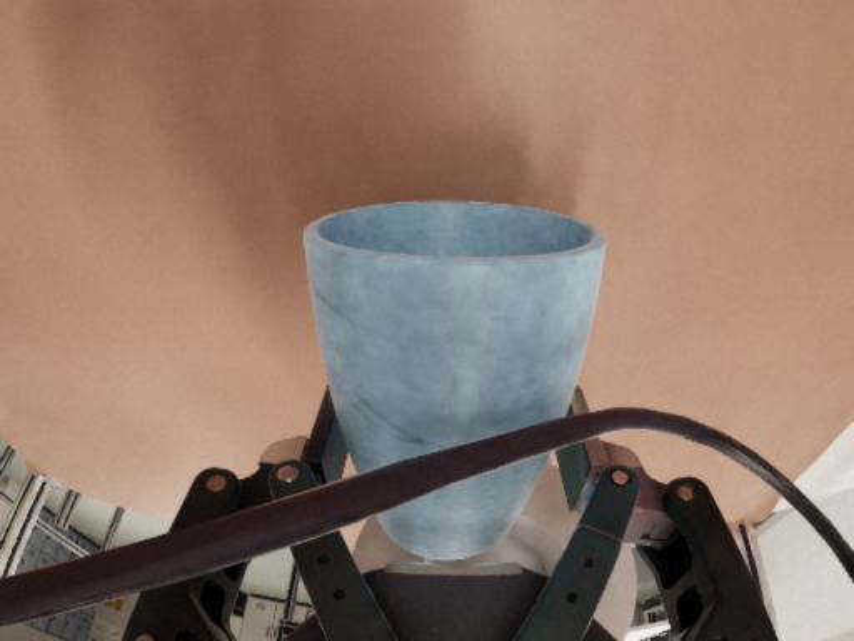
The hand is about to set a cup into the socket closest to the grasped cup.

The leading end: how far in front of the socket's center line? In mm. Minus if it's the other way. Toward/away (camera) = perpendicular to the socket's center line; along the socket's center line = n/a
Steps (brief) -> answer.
Leading end at [446, 506], socket at [497, 576]
Gap along the axis ≈ 48.9 mm
Pushed straight in, it lands at [444, 545]
Its miss has a component of 19.0 px away from the viewer
Scale that way ≈ 1.94 px/mm
Offset = 19.0 / 1.94 = 9.8 mm
Final answer: -9.8

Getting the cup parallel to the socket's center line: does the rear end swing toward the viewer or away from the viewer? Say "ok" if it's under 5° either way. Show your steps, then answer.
Leading end at [446, 506]
50 mm back along its center line: [450, 401]
If it were straight, that would be at [449, 437]
The difference has a component of 40.0 px away from the viewer
At about 2.71 px/mm, that's 40.0 / 2.71 = 14.8 mm
Its rear end leans asin(14.8 / 50) = 17° that way, so its leading end points toward the viewer
Final answer: toward

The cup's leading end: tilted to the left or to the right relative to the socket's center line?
right

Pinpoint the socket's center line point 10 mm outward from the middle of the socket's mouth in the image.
[500, 571]

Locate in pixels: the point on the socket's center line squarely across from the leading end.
[513, 544]

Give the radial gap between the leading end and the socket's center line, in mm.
29.9 mm
